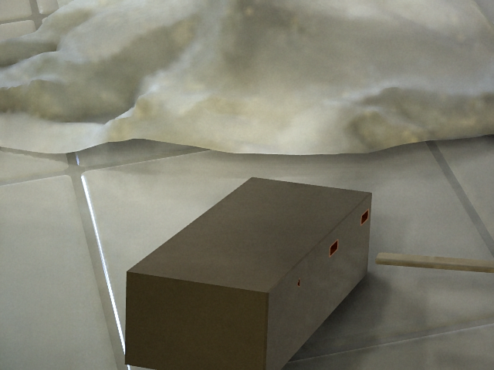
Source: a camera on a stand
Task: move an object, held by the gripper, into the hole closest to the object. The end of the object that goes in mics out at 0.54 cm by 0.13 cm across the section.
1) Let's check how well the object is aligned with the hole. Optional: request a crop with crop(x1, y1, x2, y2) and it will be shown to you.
crop(314, 160, 494, 340)
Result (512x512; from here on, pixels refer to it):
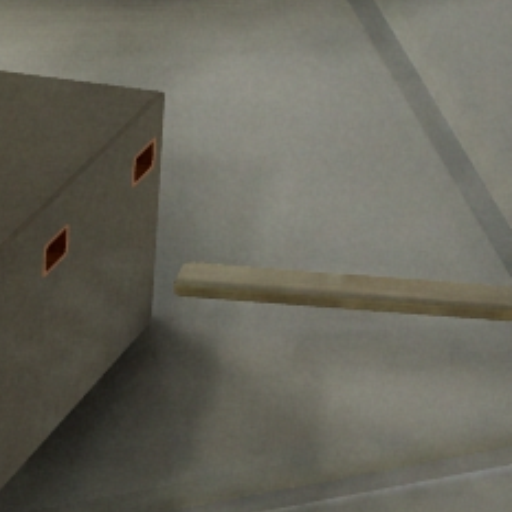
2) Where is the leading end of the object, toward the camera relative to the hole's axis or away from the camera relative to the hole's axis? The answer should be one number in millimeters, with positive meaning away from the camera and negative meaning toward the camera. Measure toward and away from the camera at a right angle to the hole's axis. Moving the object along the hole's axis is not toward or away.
9.6
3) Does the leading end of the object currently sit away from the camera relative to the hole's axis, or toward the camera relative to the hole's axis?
away
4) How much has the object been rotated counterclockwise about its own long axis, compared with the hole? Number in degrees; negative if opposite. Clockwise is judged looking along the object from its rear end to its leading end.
8
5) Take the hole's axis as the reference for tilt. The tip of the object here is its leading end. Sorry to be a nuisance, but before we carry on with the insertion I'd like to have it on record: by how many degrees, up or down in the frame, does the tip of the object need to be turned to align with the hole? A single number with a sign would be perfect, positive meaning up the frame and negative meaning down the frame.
+4°
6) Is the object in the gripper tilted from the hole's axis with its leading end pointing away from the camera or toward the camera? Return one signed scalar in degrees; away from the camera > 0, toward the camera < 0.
-2
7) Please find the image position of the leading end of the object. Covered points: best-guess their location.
(178,278)
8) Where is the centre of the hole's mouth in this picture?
(56,250)
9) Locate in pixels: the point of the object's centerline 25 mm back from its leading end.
(446,297)
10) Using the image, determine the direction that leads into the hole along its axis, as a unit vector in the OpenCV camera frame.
[-0.94, -0.12, 0.31]
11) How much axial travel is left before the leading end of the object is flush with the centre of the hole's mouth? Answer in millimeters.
9.6 mm
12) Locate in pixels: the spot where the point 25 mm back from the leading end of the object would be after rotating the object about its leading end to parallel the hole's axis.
(443,316)
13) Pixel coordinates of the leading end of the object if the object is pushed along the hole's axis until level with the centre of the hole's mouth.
(80,264)
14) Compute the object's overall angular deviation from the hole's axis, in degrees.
4°
